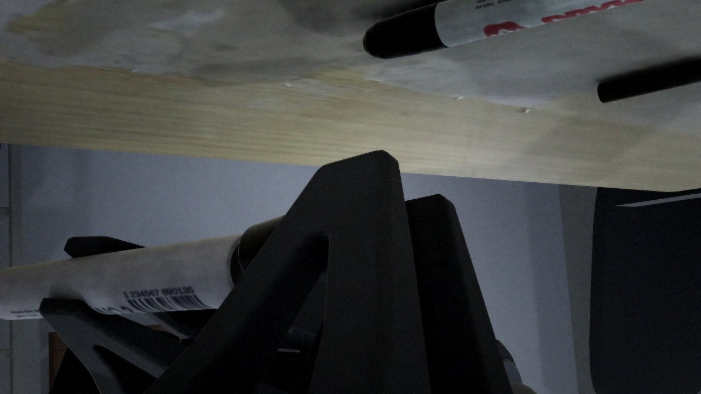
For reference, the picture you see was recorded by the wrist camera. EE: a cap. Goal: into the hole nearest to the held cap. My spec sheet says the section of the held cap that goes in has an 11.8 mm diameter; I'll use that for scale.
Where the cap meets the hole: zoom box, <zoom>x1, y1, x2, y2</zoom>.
<zoom>150, 170, 320, 340</zoom>
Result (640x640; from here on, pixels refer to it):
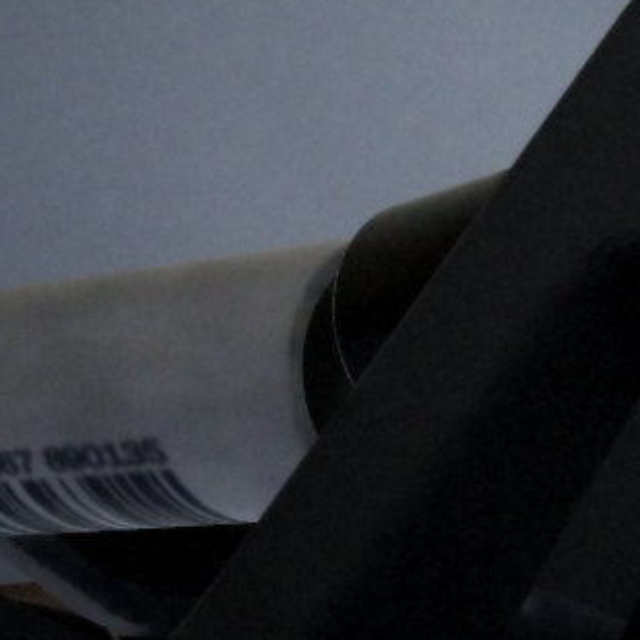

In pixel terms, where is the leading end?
(422, 326)

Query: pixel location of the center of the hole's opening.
(398, 372)

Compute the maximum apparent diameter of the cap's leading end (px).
247 px

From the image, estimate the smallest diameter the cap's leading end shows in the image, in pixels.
182 px

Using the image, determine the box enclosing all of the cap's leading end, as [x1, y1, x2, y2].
[325, 205, 513, 448]

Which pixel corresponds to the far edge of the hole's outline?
(487, 362)

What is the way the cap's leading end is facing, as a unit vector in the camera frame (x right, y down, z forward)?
[-0.73, 0.23, 0.64]

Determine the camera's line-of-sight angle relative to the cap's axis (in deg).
43°

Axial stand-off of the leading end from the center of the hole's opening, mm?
6.5 mm

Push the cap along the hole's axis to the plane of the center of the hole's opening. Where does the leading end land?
(334, 336)

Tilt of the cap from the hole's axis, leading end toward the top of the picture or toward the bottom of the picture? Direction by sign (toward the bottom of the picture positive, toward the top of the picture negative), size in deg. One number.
6

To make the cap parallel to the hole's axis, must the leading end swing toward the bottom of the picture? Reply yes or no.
no

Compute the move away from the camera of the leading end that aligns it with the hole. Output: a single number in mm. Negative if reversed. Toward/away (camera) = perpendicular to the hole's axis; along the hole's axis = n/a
3.9

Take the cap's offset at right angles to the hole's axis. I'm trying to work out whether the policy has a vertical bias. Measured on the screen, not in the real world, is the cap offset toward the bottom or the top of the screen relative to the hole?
Top

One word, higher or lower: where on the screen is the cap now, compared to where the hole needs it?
higher

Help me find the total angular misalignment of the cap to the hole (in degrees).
6°
